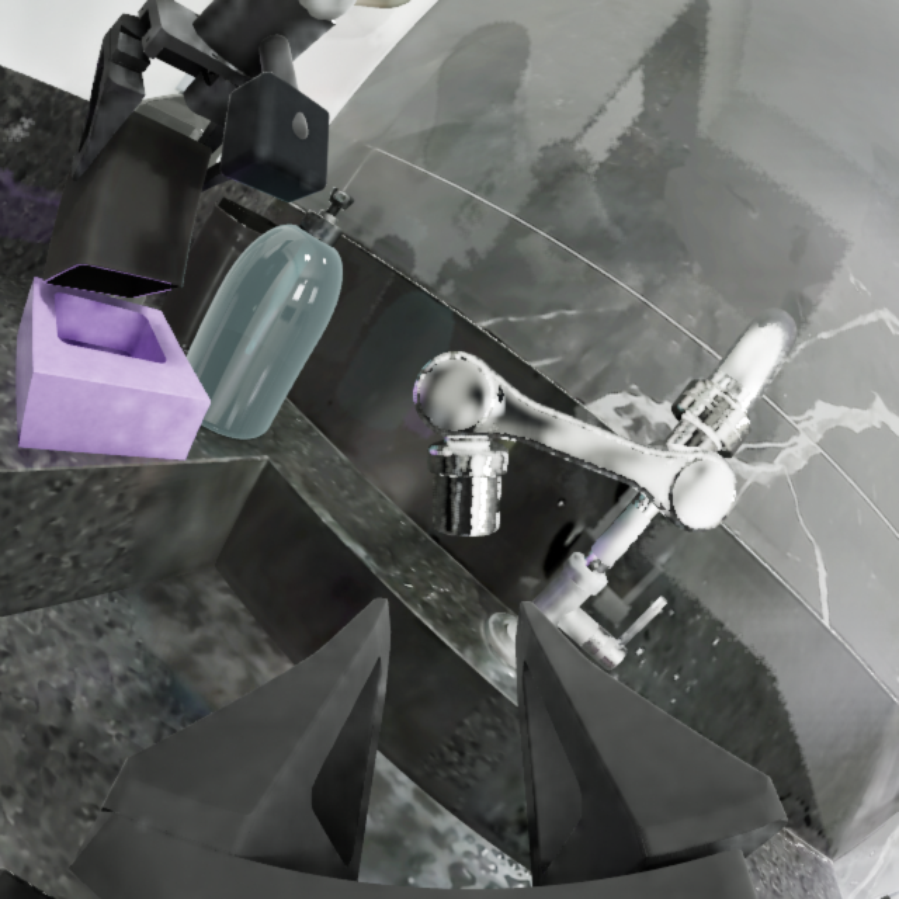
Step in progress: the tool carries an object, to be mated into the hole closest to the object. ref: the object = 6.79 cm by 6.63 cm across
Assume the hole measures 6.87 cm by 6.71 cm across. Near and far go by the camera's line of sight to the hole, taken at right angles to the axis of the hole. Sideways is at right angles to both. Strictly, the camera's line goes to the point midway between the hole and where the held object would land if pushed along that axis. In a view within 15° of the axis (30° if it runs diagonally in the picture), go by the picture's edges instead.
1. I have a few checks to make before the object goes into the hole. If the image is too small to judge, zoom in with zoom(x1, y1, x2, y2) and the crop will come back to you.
zoom(0, 60, 340, 400)
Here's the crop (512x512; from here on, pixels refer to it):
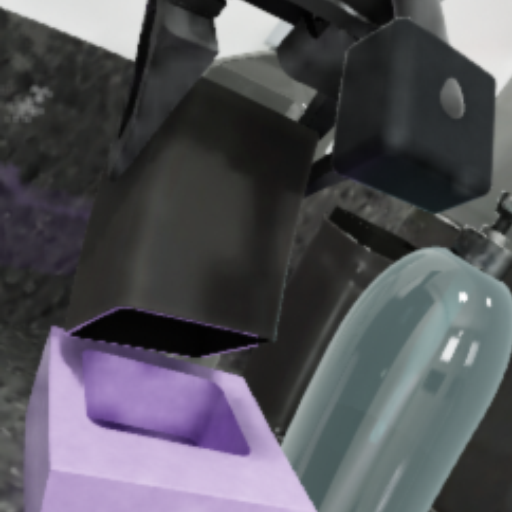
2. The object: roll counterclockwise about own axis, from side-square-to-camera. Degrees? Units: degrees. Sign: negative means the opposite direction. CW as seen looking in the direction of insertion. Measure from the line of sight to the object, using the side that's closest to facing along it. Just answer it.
25
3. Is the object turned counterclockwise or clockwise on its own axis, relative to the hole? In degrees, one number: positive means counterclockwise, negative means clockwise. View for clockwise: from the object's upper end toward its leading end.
10
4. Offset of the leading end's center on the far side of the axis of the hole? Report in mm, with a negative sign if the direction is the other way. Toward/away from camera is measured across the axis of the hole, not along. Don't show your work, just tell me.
-3.5
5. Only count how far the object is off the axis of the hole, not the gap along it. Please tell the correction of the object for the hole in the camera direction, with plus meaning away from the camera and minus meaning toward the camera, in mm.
+3.5 mm
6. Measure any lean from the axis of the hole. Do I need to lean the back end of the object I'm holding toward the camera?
Yes.
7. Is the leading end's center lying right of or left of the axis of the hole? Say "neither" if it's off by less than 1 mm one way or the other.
Left
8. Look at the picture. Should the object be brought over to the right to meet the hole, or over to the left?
right
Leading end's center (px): [164, 336]
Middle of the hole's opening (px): [162, 400]
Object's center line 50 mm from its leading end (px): [191, 209]
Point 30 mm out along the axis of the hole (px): [190, 330]
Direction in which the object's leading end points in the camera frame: [-0.09, 0.99, 0.10]
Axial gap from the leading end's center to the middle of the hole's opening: 25.2 mm
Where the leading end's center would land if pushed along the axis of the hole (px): [141, 396]
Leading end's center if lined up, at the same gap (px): [185, 341]
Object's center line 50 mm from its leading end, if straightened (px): [223, 211]
